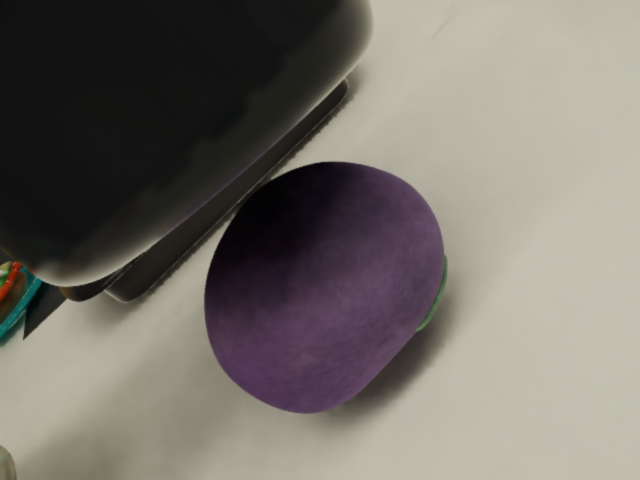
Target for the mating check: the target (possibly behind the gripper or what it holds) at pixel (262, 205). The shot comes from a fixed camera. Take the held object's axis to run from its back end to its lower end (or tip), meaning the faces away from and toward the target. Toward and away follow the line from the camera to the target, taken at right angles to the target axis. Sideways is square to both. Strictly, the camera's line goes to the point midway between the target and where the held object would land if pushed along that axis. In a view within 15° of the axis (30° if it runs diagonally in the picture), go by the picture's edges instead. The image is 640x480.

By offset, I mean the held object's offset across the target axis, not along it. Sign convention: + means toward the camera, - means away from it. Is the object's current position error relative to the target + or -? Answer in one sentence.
The error is -.
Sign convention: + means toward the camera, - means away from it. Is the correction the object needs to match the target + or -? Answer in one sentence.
The correction is +.
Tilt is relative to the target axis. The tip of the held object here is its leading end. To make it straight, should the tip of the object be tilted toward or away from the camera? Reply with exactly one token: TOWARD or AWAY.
AWAY
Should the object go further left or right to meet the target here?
left
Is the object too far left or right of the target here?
right
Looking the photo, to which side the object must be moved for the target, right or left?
Left
